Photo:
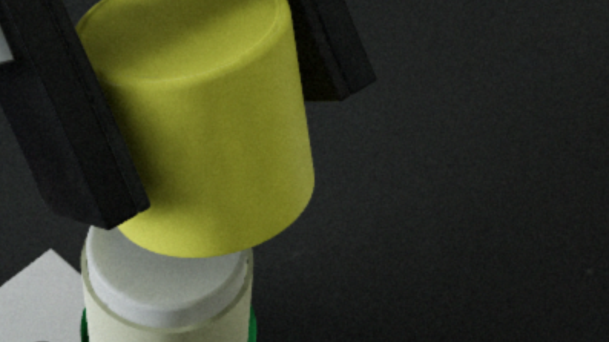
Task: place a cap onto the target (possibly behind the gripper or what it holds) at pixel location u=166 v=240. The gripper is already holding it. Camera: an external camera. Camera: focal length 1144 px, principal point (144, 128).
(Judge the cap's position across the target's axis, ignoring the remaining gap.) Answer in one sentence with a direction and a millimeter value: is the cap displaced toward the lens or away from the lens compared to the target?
It is displaced 2.1 mm away from the lens.

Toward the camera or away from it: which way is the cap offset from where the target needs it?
Away

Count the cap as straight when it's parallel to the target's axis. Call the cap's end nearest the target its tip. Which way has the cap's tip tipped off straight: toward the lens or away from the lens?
Toward the lens, by 12°.

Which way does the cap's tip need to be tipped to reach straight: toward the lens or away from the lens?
Away from the lens, by 12°.

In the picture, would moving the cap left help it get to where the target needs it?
Yes

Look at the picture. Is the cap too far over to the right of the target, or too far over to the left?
right

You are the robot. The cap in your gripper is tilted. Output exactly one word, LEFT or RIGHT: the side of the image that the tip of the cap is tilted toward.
RIGHT
